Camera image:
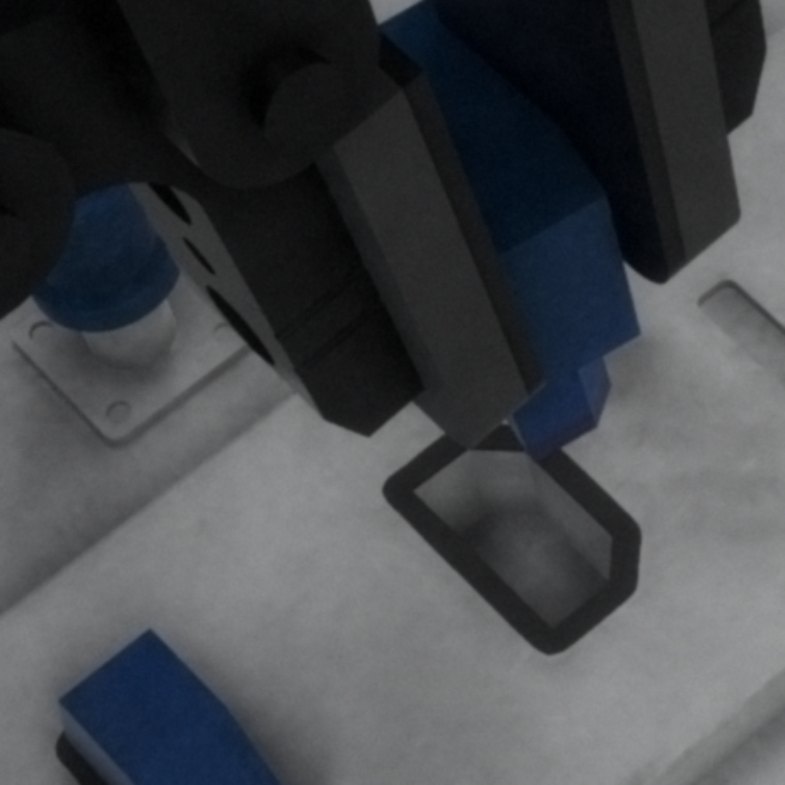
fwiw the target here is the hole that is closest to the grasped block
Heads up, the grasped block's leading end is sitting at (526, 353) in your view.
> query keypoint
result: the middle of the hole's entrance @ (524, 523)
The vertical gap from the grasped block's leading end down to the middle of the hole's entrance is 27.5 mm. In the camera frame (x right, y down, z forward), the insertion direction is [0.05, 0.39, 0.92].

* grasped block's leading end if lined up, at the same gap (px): (474, 343)
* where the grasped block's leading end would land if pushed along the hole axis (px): (570, 533)
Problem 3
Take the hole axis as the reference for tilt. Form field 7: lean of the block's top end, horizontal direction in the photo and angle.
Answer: Left, 4°
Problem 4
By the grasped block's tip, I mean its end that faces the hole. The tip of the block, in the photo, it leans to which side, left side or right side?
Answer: right
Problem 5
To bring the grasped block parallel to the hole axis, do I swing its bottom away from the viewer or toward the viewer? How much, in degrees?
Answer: toward, 1°
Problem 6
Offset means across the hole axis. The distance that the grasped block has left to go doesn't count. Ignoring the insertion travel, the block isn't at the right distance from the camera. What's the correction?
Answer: Move it farther from the camera.
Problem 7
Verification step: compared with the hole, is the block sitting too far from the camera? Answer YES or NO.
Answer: NO
